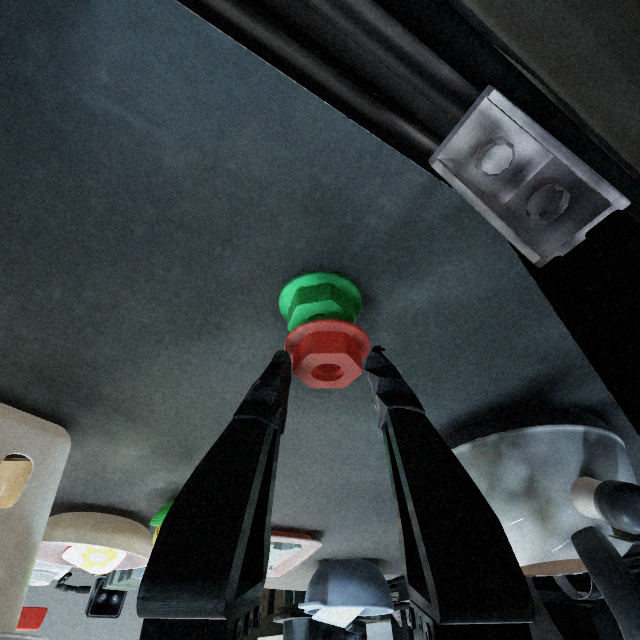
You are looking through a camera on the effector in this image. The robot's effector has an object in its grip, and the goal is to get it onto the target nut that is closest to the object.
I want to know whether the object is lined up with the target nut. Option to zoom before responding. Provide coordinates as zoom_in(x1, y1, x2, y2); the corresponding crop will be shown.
zoom_in(250, 280, 390, 420)
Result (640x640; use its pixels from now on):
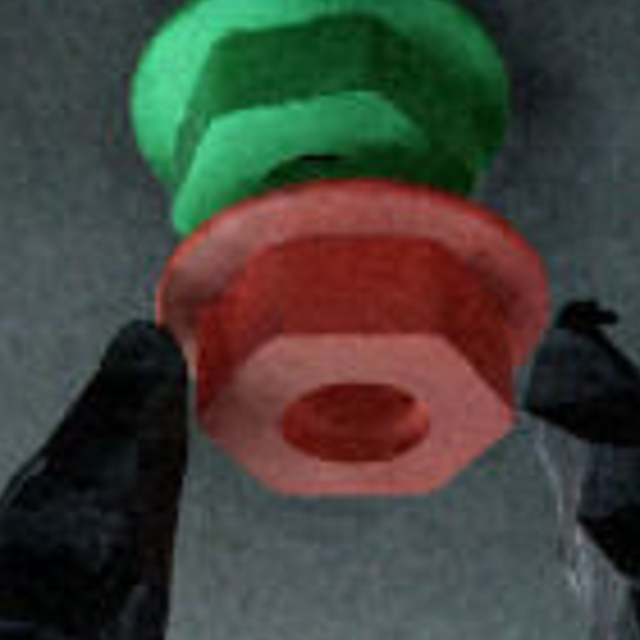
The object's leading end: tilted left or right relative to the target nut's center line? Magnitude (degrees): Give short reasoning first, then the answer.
Leading end at [352, 301]
10 mm back along its center line: [355, 396]
If it were straight, that would be at [356, 392]
The difference has a component of 0.9 px left
At about 11.92 px/mm, that's 0.9 / 11.92 = 0.1 mm
Its back end leans asin(0.1 / 10) = 1° that way, so its leading end points right
Answer: Right, 1 degree
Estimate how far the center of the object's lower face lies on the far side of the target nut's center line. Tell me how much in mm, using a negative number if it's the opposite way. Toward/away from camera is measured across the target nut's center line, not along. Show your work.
Leading end at [352, 301], target nut at [323, 205]
Gap along the axis ≈ 3.5 mm
Pushed straight on, it lands at [351, 271]
Its miss has a component of 66.9 px farther from the camera
Scale that way ≈ 7.7 px/mm
Offset = 66.9 / 7.7 = 8.7 mm
Answer: 8.7
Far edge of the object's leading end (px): [354, 409]
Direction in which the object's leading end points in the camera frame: [-0.01, -0.75, 0.66]
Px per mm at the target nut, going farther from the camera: 8.0
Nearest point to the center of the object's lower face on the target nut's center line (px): [323, 235]
